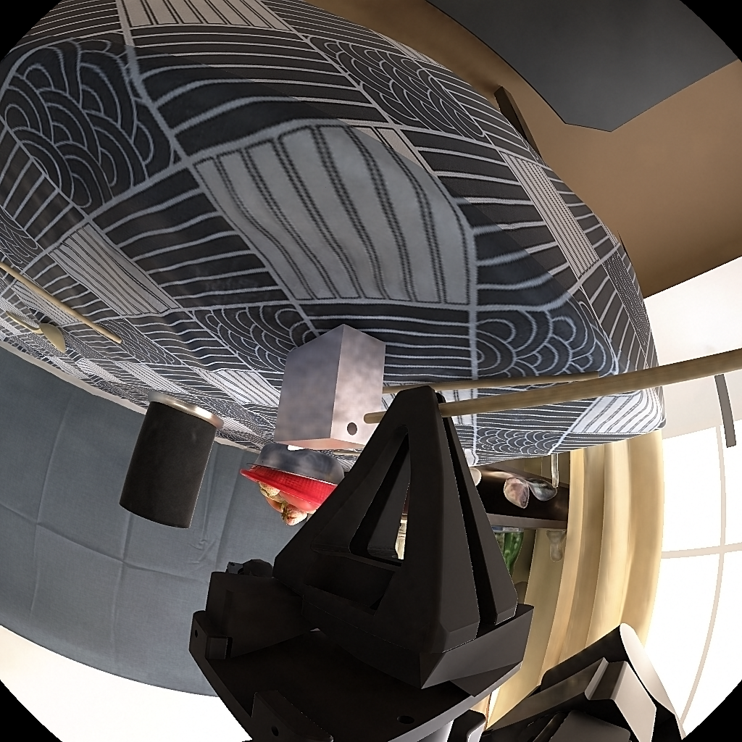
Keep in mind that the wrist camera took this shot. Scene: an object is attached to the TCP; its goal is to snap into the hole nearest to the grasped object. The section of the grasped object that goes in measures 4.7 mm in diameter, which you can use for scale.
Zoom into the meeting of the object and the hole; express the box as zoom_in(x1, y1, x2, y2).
zoom_in(300, 370, 400, 470)
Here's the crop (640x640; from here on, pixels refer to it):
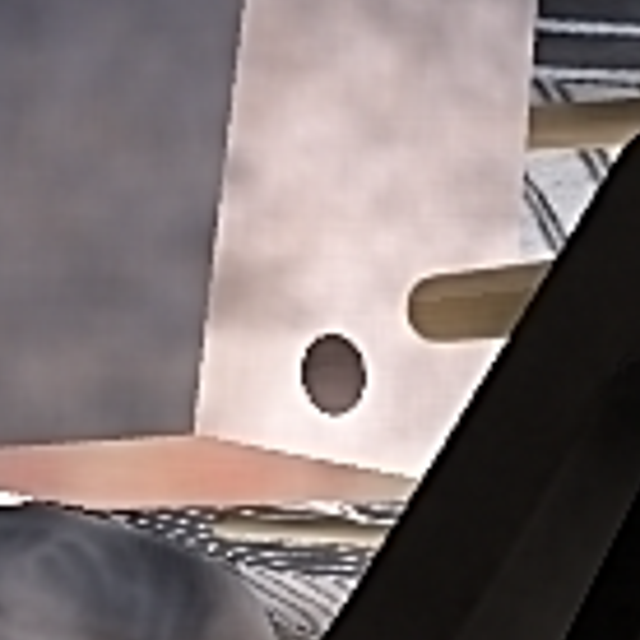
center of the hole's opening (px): (333, 374)

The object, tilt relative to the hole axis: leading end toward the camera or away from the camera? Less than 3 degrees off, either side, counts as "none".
none
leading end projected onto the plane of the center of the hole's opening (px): (350, 321)
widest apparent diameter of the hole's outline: 84 px
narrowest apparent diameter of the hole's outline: 64 px

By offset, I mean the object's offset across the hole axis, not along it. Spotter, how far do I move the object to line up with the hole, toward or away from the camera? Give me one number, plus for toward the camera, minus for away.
+2.0 mm
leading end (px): (426, 310)
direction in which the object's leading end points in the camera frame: [-0.68, 0.17, 0.72]
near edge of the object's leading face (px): (400, 313)
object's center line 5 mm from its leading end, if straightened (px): (479, 302)
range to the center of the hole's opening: 14.0 cm
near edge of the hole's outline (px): (300, 379)

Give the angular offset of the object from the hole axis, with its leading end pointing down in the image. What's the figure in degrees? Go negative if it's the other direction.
-2

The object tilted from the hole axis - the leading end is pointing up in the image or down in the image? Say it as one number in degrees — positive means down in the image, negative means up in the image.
-2
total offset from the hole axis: 3.9 mm
